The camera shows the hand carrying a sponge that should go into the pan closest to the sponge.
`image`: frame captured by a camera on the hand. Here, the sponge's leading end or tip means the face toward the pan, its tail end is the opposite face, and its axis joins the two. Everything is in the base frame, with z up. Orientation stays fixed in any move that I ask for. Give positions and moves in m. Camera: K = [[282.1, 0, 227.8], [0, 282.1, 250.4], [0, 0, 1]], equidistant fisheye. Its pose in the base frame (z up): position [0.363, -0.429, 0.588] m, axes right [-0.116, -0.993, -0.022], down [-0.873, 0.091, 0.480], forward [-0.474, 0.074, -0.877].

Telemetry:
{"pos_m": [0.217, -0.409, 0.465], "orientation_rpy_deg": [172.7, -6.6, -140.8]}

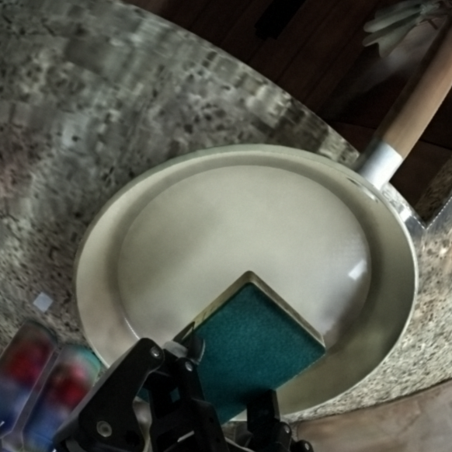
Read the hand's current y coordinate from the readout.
-0.409 m
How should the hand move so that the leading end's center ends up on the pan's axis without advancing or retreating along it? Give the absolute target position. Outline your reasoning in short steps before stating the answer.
Now at [0.217, -0.409, 0.465]
Move by [-0.015, -0.014, 0.000]
x: 0.217 - 0.015 = 0.202
y: -0.409 - 0.014 = -0.423
z: 0.465 + 0.000 = 0.465
Final answer: [0.202, -0.423, 0.465]
